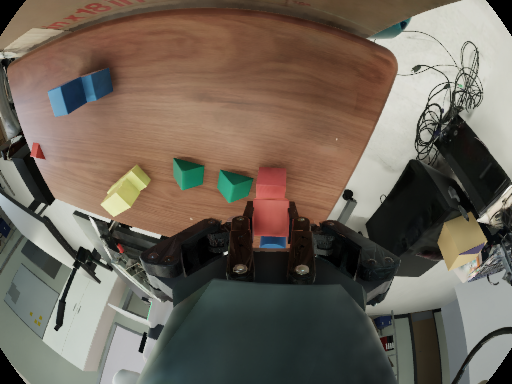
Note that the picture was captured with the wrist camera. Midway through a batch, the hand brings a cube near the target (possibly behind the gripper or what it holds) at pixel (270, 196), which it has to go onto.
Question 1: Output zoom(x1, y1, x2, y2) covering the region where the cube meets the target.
zoom(210, 170, 320, 280)
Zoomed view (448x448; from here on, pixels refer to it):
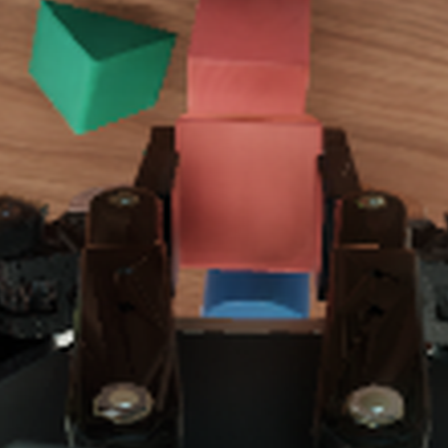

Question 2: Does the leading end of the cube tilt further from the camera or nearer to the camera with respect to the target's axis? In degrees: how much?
40.7° further

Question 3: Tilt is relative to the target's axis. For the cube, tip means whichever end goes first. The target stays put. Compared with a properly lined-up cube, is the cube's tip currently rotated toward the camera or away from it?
The tip is rotated 40.7° away from the camera.

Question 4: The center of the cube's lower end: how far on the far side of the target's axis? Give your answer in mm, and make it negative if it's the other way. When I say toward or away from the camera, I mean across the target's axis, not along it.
-0.4

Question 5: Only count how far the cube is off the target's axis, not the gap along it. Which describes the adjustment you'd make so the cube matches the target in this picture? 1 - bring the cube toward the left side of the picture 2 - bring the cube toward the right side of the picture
1

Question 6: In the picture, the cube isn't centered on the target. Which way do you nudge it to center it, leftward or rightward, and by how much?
Leftward, 1.9 mm
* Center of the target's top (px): (245, 108)
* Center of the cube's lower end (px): (247, 178)
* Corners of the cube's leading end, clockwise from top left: (185, 110), (312, 114), (307, 243), (182, 239)
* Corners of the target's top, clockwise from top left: (185, 58), (310, 66), (300, 153), (187, 145)
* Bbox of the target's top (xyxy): [185, 58, 310, 153]
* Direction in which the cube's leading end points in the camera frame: [0.06, -0.03, 1.00]
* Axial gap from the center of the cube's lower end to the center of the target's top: 23.2 mm
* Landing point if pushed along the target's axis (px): (253, 108)
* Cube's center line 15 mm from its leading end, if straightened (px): (242, 229)
